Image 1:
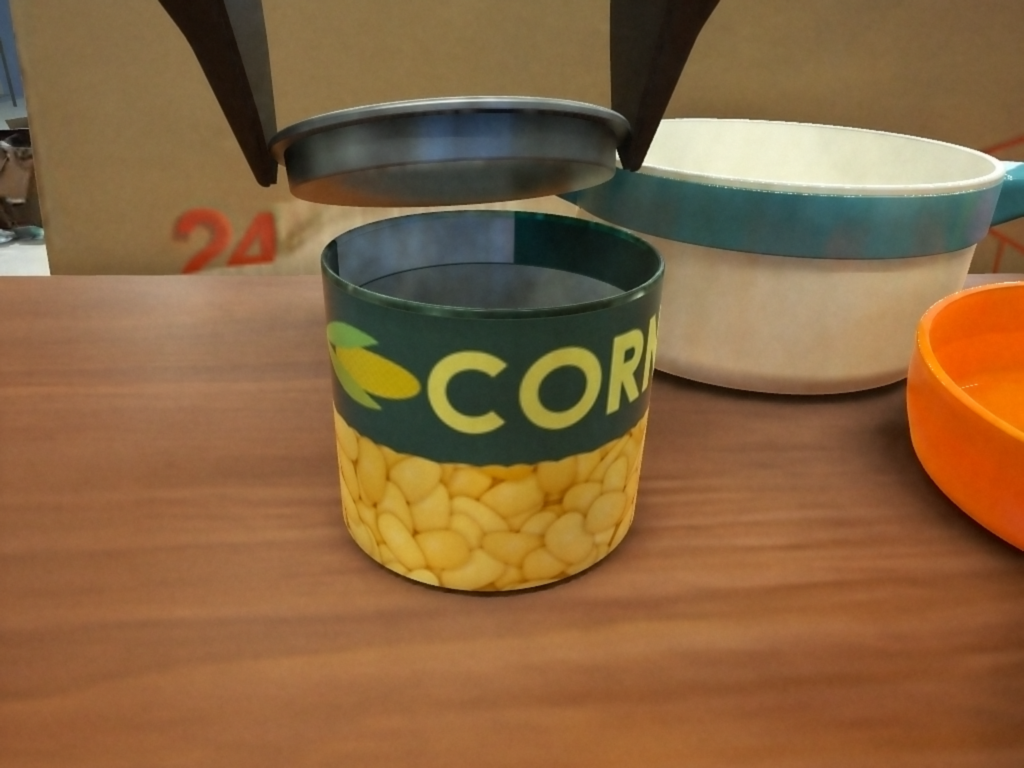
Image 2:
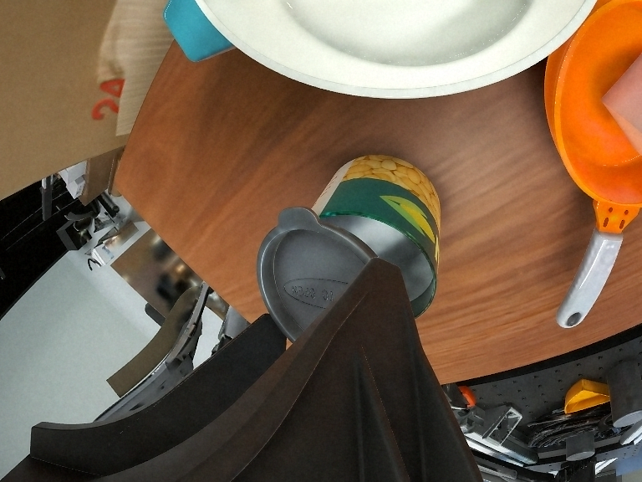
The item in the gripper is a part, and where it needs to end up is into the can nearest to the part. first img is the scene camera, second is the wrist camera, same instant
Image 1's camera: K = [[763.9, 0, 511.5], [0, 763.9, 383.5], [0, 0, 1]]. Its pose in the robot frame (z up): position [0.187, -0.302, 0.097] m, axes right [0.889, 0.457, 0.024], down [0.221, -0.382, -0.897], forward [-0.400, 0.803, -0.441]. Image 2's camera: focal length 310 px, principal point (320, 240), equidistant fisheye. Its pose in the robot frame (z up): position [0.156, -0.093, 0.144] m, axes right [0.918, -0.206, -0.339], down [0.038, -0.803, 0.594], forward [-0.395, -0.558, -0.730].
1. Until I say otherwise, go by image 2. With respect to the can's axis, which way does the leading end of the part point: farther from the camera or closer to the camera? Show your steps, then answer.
Leading end at (330, 293)
10 mm back along its center line: (315, 306)
If it were straight, that would be at (321, 312)
The difference has a component of 2.0 px closer to the camera
At about 1.54 px/mm, that's 2.0 / 1.54 = 1.3 mm
Its rear end leans asin(1.3 / 10) = 7° that way, so its leading end points farther from the camera
Answer: farther
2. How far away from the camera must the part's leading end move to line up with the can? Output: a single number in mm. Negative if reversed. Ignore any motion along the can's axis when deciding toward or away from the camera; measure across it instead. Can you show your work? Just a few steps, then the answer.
Image 2: leading end at (330, 293), can at (358, 279)
Image 1: leading end at (455, 188), can at (493, 250)
Let g be the gap along the axis, d the offset away from image 2's camera, and s the offset to the right in image 2
s ≈ -8.4 mm
In image 2 it looks 9.2 mm out along the axis: 0.73 g + 0.69 d + 0.03 s = 9.2
In image 1 it looks 11.4 mm out along the axis: 0.96 g - 0.17 d - 0.22 s = 11.4
Solving: g = 10.4 mm, d = 2.7 mm
Answer: -2.7
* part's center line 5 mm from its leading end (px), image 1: (453, 160)
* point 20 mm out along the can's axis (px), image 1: (495, 139)
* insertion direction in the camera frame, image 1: [-0.02, 0.90, 0.44]
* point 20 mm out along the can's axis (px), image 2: (344, 316)
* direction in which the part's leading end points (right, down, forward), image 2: [0.58, -0.35, 0.74]
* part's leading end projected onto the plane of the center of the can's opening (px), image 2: (338, 276)
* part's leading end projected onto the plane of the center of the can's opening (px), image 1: (456, 242)
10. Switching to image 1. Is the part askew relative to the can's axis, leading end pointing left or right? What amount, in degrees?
right, 4°
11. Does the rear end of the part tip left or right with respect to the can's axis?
left
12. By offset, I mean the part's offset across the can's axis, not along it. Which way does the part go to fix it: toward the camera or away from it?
Toward the camera, 5.2 mm.
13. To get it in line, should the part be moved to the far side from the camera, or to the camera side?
To the camera side, 5.2 mm.
